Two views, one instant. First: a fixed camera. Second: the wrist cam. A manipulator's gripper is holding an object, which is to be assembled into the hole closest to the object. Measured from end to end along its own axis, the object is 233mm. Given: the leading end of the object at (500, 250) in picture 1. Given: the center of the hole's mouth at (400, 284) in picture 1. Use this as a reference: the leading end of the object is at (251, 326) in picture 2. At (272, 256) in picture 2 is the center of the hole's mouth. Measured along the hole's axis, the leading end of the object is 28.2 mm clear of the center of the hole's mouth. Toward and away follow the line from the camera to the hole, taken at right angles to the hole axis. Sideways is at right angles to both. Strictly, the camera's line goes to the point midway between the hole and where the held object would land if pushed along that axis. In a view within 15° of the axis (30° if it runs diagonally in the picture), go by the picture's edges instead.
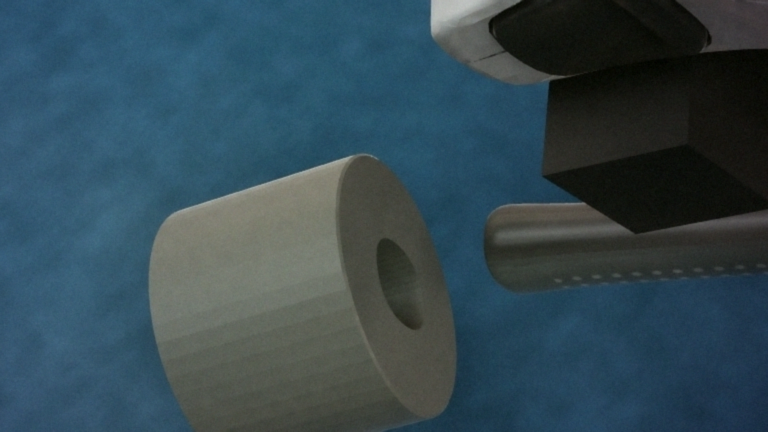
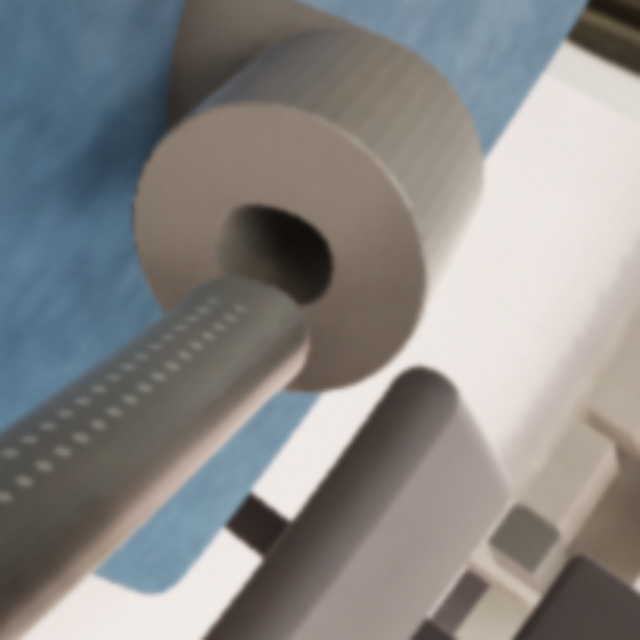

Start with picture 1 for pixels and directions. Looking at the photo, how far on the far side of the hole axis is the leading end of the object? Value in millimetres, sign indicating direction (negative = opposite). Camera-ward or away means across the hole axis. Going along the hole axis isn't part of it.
-7.3

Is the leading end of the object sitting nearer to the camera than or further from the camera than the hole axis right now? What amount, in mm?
nearer, 7.3 mm

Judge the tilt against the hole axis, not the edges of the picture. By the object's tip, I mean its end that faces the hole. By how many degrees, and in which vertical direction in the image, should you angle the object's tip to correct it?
11.2° down

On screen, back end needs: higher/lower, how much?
Higher, 11.2°

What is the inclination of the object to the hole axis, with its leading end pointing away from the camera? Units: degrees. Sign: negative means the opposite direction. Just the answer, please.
6.2

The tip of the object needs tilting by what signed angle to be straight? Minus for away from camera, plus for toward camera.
+6.2°
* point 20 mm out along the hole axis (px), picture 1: (478, 261)
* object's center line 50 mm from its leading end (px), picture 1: (714, 235)
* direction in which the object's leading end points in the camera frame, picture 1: [-0.89, 0.07, 0.45]
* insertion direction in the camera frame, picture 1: [-0.90, 0.27, 0.35]
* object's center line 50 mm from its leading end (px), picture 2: (127, 430)
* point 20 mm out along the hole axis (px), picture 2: (232, 303)
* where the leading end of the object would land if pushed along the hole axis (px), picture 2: (306, 255)
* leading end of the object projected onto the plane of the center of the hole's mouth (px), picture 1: (388, 283)
